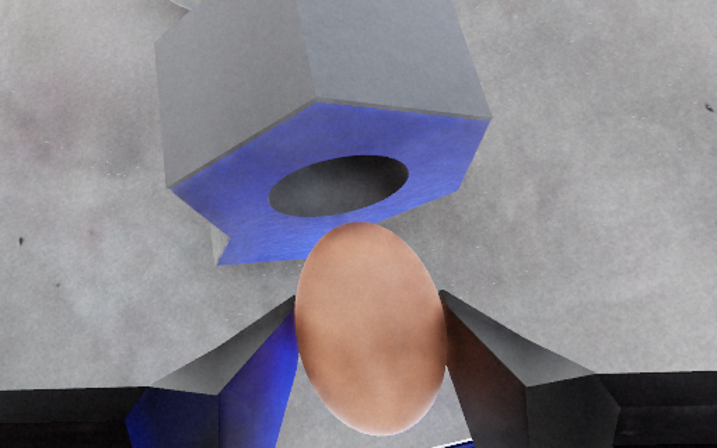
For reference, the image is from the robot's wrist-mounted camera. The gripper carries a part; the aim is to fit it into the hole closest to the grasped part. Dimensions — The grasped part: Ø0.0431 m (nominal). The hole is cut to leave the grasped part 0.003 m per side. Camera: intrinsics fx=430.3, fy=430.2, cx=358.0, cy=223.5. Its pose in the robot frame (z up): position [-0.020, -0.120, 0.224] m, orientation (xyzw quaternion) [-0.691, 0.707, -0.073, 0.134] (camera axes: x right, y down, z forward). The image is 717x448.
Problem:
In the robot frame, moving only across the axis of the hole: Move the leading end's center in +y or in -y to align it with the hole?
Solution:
+y
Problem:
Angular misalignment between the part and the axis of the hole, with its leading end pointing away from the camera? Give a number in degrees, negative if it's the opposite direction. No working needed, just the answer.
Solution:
+2
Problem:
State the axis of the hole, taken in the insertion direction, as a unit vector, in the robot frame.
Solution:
[0.98, 0.20, 0.00]
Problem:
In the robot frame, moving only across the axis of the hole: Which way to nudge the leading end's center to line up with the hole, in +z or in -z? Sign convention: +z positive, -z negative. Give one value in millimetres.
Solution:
-7
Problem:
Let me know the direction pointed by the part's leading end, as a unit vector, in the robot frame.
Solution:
[0.98, 0.19, -0.04]
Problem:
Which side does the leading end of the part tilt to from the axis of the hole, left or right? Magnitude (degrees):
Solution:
0°
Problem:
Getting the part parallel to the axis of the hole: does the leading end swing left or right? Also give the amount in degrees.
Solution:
0°
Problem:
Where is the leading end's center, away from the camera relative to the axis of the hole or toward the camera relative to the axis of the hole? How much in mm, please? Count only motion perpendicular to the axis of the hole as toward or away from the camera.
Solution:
Toward, 7 mm
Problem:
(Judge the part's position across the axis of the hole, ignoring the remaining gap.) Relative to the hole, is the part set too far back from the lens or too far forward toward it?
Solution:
Too far forward toward the lens, 7 mm.
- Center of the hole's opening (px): [339, 190]
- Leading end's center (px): [349, 225]
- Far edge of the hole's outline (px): [344, 213]
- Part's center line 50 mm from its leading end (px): [383, 390]
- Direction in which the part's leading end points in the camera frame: [-0.20, -0.92, 0.34]
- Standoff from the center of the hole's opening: 15 mm
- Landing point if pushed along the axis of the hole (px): [339, 181]
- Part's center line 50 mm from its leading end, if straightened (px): [384, 390]
